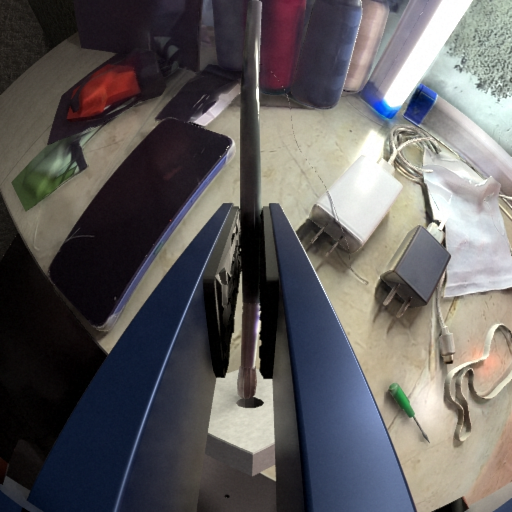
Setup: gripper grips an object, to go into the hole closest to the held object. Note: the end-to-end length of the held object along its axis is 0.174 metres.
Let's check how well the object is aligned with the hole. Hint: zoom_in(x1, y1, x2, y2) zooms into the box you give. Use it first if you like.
zoom_in(200, 330, 300, 430)
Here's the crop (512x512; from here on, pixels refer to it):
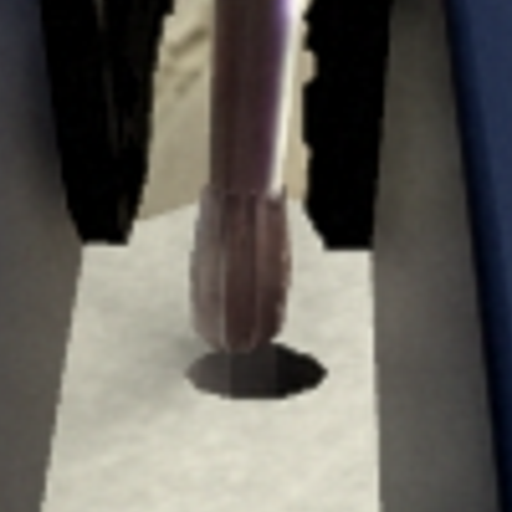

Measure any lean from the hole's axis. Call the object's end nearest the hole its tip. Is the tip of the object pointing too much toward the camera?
Yes

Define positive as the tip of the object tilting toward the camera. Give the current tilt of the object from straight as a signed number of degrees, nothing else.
3

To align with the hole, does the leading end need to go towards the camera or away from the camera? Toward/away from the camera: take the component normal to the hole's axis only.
towards

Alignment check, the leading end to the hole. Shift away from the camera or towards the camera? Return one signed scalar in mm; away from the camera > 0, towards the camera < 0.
-2.1

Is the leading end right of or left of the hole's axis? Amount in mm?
1.5 mm left
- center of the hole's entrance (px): (256, 370)
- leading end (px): (238, 345)
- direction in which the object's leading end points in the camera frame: [-0.02, 0.99, 0.15]
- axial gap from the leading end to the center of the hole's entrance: 1.0 mm
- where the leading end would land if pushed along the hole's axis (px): (238, 353)
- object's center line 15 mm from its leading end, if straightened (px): (238, 211)
